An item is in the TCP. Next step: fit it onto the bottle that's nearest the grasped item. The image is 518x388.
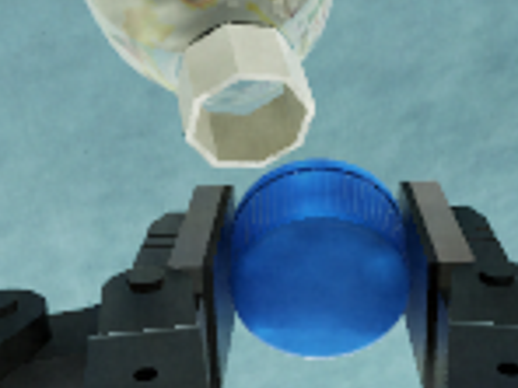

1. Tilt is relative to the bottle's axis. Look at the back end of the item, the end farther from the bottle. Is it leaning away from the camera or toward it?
Toward it
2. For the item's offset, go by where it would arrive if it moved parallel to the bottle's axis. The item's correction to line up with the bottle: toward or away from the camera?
Toward
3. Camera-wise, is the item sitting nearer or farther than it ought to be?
farther
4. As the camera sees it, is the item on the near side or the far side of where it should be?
the far side
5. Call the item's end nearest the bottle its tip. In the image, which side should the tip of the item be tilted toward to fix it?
Left
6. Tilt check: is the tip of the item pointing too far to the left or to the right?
right
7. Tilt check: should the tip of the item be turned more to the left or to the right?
left
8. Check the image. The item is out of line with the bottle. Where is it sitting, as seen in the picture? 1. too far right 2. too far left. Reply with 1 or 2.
1
